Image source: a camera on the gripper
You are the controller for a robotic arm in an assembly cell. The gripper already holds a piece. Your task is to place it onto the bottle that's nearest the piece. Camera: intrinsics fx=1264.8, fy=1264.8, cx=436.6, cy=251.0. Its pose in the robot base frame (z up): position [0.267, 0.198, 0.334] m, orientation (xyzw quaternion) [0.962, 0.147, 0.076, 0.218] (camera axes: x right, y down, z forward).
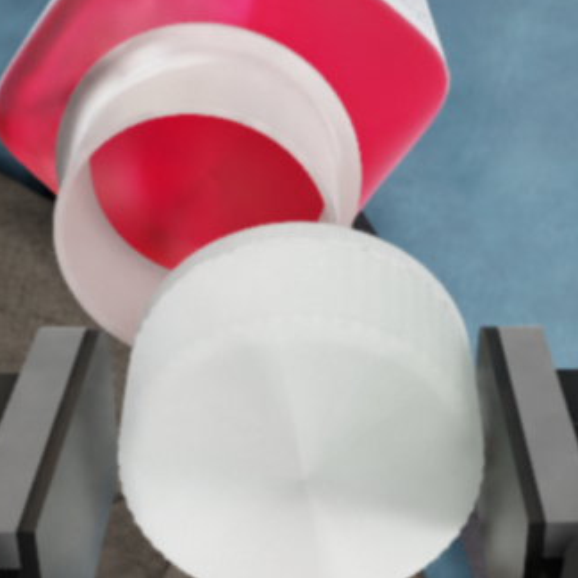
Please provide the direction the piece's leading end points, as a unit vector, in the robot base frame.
[-0.02, 0.06, -1.00]
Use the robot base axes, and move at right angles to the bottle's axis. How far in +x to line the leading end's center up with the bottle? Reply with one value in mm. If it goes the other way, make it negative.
-16
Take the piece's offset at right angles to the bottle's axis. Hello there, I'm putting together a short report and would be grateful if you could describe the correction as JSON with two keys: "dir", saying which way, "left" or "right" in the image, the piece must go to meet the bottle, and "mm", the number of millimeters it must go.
{"dir": "left", "mm": 14}
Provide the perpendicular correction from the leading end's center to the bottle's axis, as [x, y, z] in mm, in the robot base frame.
[-16.0, 9.5, 0.0]
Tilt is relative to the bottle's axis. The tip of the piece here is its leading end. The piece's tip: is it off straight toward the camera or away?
Toward, by 4°.
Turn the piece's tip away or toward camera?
away
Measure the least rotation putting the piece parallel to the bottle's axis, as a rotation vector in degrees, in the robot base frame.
[-4, -1, 0]
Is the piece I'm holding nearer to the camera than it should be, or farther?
It's farther than it should be.
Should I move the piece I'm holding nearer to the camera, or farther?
I should move it nearer.
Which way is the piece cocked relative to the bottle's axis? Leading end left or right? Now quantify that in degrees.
1° left
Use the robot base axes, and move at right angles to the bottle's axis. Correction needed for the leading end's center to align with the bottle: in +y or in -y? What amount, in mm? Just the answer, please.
9 mm +y
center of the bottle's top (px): [198, 241]
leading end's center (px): [304, 369]
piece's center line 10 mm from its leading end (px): [303, 420]
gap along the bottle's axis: 8 mm
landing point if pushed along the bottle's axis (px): [305, 338]
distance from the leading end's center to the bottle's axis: 19 mm
